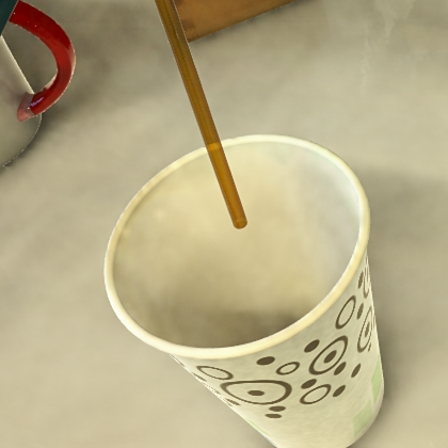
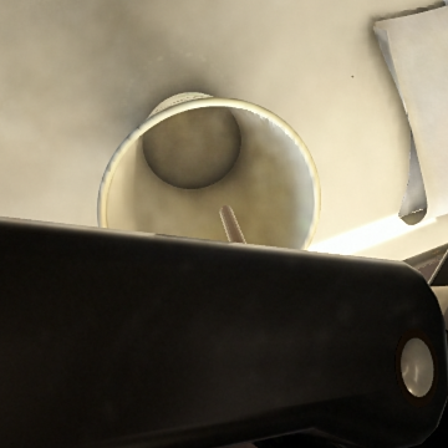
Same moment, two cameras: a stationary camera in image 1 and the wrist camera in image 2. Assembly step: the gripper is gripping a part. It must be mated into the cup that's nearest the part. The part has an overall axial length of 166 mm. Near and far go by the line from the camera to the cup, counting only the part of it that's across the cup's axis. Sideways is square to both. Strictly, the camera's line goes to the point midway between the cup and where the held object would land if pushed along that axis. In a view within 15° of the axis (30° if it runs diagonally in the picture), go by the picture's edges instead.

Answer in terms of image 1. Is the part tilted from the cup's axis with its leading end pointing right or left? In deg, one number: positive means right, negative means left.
-5
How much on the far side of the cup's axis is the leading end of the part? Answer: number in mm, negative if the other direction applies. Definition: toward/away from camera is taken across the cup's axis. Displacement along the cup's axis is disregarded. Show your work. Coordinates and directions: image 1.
Image 1: leading end at [241, 224], cup at [234, 232]
Image 2: leading end at [225, 210], cup at [213, 209]
Let g be the gap along the axis, d the offset away from image 1's camera, and s the offset to the right in image 1
s ≈ 3.0 mm
In image 1 it looks 1.3 mm out along the axis: 0.65 g + 0.76 d - 0.01 s = 1.3
In image 2 it looks 1.9 mm out along the axis: 0.36 g - 0.61 d - 0.71 s = 1.9
Solving: g = 5.8 mm, d = -3.2 mm
Answer: -3.2
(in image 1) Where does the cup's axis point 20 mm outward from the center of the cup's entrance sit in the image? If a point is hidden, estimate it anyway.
[215, 195]
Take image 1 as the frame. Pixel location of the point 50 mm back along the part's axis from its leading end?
[199, 104]
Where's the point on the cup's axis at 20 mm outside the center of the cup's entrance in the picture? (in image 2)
[219, 228]
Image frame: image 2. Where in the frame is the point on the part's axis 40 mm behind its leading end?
[236, 240]
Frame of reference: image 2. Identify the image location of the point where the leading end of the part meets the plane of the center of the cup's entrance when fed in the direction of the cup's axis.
[223, 205]
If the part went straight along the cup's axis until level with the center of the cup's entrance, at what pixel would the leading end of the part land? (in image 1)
[246, 235]
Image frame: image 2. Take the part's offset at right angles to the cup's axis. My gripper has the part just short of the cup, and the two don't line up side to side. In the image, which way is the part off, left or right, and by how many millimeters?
Right, 4.4 mm
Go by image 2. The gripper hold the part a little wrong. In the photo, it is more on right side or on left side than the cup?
Right side
